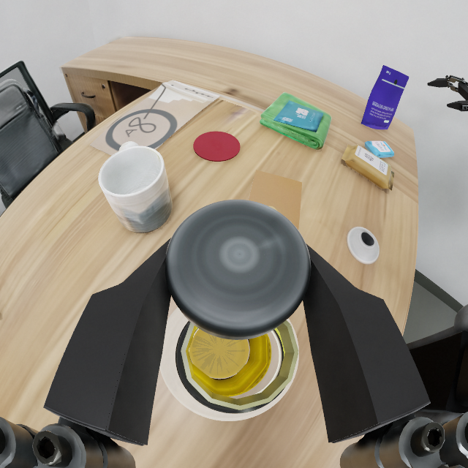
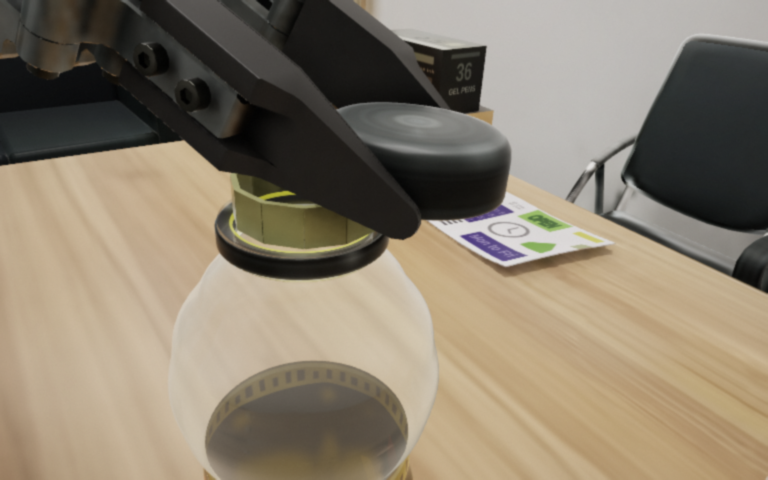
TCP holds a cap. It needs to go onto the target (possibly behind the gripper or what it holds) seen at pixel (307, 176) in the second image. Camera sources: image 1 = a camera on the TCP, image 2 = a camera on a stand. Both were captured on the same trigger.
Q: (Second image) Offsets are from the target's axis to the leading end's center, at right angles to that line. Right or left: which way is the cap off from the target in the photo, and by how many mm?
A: Right, 22.6 mm
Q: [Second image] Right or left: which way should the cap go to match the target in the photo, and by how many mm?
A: Left, 22.6 mm
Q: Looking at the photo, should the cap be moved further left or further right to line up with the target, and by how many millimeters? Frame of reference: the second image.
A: Further left, 22.6 mm
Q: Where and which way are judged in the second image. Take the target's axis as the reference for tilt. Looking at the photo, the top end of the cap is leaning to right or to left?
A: right
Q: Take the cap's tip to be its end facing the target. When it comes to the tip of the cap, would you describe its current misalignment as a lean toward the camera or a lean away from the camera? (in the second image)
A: Toward
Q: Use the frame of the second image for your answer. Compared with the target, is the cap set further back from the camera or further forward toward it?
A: Further forward
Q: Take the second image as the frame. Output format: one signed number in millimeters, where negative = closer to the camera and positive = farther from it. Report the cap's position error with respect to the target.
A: -9.4
